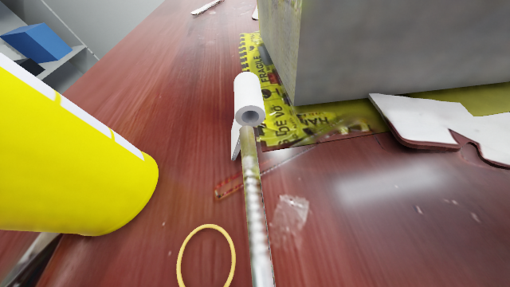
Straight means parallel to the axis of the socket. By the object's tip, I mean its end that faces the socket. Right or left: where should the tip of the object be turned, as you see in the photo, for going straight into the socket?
right
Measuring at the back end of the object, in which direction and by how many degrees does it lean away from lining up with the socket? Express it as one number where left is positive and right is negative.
-2°
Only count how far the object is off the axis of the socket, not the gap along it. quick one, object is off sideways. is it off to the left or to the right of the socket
to the left
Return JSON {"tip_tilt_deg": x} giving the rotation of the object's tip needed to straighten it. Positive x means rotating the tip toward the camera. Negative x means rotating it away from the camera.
{"tip_tilt_deg": -6}
